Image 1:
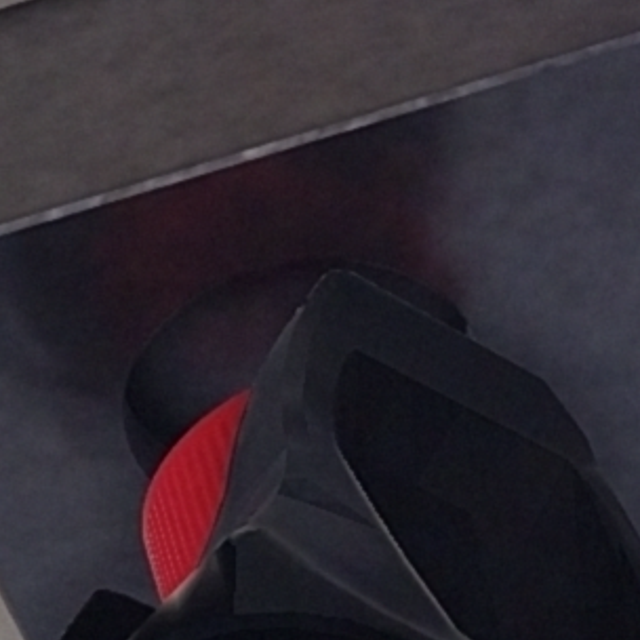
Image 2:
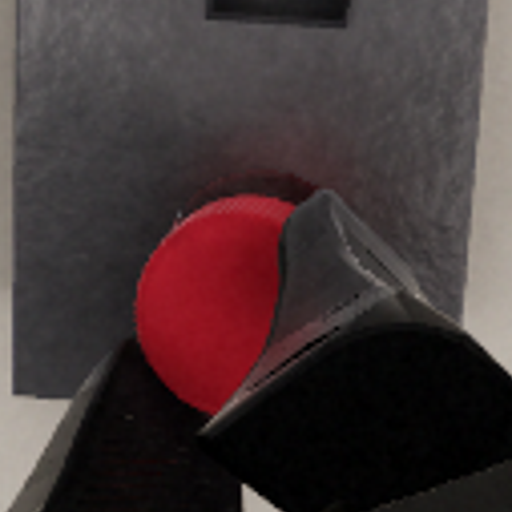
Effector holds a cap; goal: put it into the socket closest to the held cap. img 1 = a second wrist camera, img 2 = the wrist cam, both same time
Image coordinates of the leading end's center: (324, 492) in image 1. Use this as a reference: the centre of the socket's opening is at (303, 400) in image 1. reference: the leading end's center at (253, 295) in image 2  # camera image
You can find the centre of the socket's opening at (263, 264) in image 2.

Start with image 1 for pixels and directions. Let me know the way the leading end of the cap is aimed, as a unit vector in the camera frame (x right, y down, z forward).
[-0.23, -0.70, 0.68]
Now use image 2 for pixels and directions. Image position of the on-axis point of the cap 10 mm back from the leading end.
(237, 315)
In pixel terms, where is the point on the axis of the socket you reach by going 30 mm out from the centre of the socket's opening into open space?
(236, 345)
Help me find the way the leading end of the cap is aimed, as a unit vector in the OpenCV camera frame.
[0.13, -0.09, 0.99]
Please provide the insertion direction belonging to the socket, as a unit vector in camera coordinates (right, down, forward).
[0.04, -0.19, 0.98]
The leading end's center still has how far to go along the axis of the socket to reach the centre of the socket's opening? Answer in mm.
11.8 mm
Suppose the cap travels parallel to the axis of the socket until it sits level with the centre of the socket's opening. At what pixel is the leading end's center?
(262, 266)
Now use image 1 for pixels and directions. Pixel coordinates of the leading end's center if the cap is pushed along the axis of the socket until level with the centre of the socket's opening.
(303, 396)
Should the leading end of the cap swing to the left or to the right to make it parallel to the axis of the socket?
right
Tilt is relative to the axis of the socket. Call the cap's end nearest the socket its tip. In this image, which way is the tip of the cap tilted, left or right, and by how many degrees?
Left, 5.8 degrees
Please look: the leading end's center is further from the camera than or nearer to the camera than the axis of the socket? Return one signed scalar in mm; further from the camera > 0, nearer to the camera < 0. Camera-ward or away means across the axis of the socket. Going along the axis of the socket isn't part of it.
-0.4
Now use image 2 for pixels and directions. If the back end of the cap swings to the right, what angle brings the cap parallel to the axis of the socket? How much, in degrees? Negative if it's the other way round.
6.5
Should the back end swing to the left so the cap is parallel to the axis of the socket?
no
